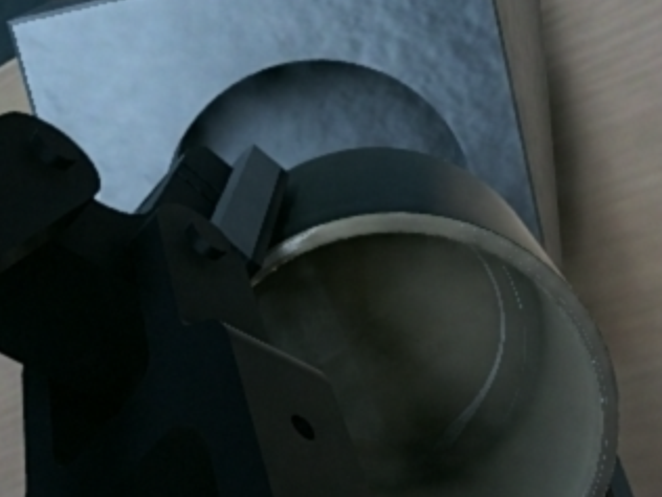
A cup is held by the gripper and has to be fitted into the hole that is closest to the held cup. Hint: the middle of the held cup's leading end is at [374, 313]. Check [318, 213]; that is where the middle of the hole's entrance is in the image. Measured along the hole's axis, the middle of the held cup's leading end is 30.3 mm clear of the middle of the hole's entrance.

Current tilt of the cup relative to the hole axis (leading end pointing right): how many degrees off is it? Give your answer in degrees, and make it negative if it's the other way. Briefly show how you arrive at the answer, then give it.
Leading end at [374, 313]
30 mm back along its center line: [389, 399]
If it were straight, that would be at [389, 399]
The difference has a component of 0.6 px left
At about 7.53 px/mm, that's 0.6 / 7.53 = 0.1 mm
Its rear end leans asin(0.1 / 30) = 0° that way
Final answer: 0

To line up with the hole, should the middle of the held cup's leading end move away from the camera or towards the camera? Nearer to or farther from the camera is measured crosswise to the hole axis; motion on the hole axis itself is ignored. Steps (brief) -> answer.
Leading end at [374, 313], hole at [318, 213]
Gap along the axis ≈ 30.3 mm
Pushed straight in, it lands at [363, 251]
Its miss has a component of 42.9 px away from the camera
Scale that way ≈ 5.15 px/mm
Offset = 42.9 / 5.15 = 8.3 mm
Final answer: towards

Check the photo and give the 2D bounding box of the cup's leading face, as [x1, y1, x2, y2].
[203, 146, 546, 471]

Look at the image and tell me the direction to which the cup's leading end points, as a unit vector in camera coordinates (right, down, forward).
[0.01, -0.17, 0.98]

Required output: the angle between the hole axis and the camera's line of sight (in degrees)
17°

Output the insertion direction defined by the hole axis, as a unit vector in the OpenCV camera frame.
[0.01, -0.18, 0.98]
